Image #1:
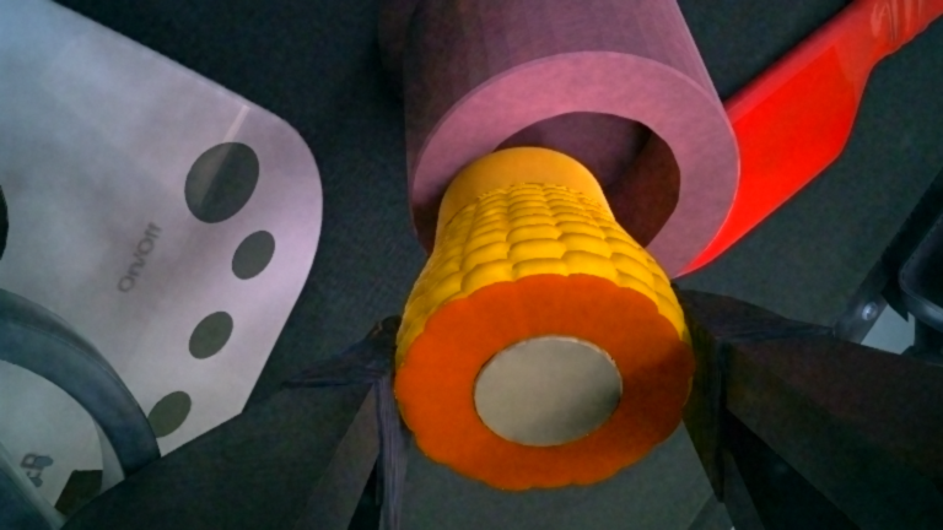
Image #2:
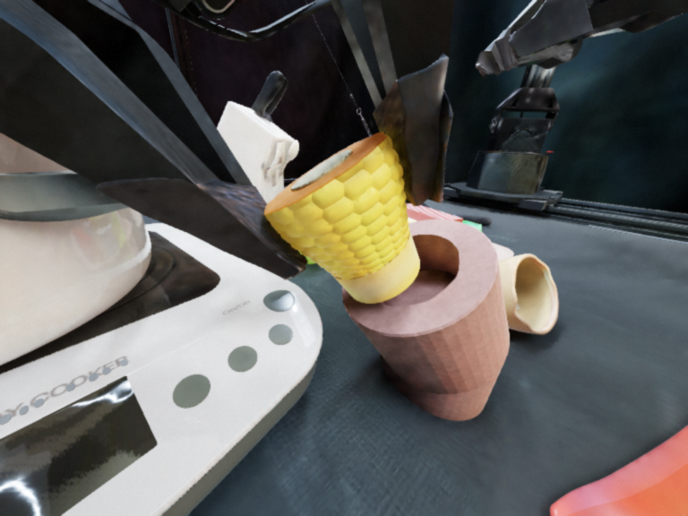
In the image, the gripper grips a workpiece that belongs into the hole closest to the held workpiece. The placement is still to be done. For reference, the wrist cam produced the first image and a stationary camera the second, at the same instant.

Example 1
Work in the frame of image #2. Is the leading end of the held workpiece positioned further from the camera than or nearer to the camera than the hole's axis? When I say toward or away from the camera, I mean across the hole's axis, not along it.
Nearer
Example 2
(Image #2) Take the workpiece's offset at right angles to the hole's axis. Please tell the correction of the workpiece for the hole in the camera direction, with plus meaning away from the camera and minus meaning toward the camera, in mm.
+0.8 mm
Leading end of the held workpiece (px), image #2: (383, 274)
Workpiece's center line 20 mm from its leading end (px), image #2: (355, 228)
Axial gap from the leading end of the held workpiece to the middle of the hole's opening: 2.3 mm
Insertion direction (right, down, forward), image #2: [0.47, 0.70, 0.54]
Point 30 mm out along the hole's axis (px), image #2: (372, 192)
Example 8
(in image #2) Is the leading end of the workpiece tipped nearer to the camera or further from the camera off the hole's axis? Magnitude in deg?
5° nearer
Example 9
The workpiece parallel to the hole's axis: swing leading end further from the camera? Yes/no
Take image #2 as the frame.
Yes
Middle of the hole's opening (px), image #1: (575, 198)
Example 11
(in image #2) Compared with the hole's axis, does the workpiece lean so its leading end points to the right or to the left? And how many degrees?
1° right
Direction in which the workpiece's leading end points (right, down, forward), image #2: [0.50, 0.74, 0.46]
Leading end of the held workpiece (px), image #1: (522, 217)
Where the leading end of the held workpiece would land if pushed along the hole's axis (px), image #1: (520, 208)
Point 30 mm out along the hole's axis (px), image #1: (607, 336)
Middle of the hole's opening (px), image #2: (407, 266)
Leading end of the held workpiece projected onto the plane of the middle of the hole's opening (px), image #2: (385, 278)
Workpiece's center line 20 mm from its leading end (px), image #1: (533, 297)
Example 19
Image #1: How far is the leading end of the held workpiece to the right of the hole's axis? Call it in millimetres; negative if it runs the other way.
-8.7
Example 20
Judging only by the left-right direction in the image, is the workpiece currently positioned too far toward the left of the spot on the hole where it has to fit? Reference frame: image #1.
Yes
